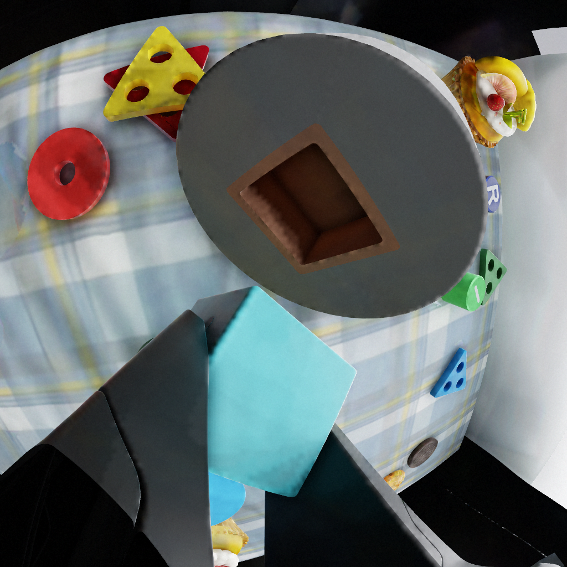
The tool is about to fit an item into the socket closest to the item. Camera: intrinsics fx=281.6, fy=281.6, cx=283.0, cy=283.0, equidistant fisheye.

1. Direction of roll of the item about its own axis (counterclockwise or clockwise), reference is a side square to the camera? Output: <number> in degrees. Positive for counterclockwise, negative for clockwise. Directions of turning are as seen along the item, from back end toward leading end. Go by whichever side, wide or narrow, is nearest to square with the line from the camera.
-29
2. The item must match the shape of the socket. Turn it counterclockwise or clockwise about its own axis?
clockwise
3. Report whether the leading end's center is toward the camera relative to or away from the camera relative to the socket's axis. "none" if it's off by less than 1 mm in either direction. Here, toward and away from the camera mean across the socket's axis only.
away
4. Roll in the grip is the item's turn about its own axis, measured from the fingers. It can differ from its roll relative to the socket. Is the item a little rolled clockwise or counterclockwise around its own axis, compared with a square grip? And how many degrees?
counterclockwise, 2 degrees
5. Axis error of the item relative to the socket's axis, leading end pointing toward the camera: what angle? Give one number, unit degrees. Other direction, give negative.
7
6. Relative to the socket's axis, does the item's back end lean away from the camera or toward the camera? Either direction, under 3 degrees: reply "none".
away
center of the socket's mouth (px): [307, 214]
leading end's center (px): [271, 332]
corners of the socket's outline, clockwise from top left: [238, 193], [315, 141], [384, 241], [301, 265]
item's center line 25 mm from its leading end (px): [215, 430]
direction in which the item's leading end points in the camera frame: [0.46, -0.77, 0.44]
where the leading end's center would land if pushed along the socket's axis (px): [324, 236]
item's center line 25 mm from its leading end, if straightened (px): [215, 431]
